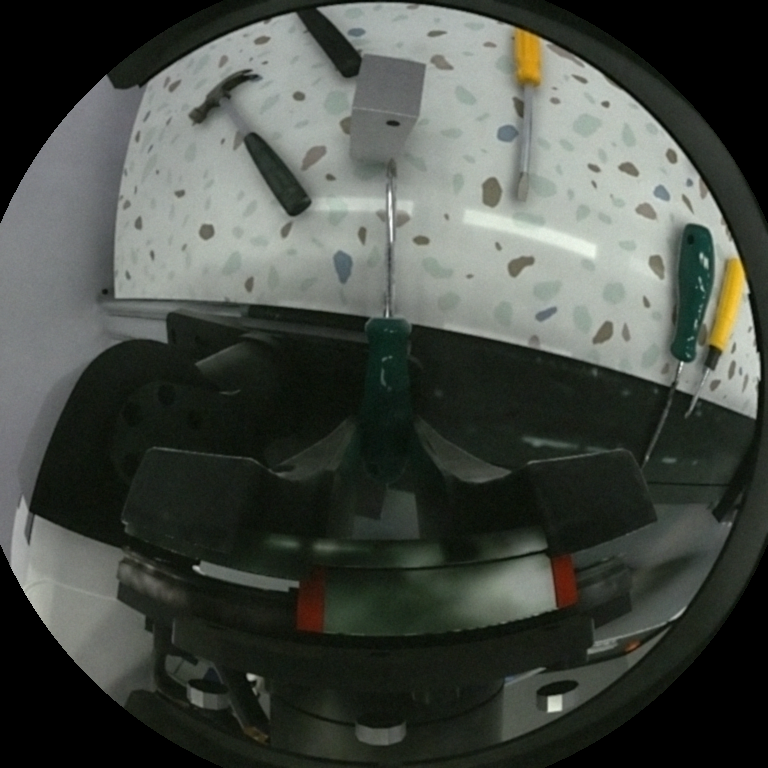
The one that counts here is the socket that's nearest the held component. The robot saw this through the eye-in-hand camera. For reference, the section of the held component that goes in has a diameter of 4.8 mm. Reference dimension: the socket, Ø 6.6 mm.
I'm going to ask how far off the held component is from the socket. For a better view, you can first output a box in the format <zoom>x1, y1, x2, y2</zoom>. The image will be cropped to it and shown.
<zoom>310, 90, 440, 220</zoom>
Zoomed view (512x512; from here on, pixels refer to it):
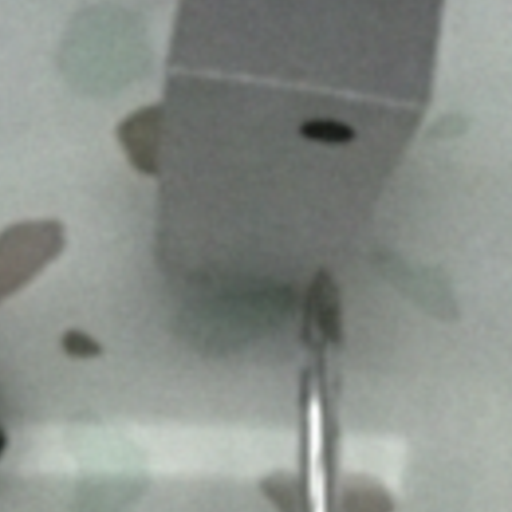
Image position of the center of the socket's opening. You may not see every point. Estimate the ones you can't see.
(327,131)
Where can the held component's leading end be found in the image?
(323,268)
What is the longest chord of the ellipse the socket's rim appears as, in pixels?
60
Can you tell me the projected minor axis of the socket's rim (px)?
25
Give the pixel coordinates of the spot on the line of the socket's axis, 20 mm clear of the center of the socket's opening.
(304,278)
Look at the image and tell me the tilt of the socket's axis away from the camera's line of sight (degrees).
61
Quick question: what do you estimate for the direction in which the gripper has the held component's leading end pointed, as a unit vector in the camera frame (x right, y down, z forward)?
[0.02, -0.93, -0.37]
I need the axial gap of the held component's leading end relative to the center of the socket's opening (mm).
16.9
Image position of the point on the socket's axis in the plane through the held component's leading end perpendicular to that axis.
(308,254)
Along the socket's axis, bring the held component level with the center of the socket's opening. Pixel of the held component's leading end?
(341,148)
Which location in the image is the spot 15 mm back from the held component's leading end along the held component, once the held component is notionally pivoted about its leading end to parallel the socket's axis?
(306,385)
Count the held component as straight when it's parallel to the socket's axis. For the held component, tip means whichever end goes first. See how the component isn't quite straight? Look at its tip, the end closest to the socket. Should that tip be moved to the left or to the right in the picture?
Right
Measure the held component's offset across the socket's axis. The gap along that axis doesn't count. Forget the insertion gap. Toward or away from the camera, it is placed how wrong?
Too far away from the camera
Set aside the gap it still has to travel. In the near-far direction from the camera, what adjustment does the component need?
Move it nearer the camera.
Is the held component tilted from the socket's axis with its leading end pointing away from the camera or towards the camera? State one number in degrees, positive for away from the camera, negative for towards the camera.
2
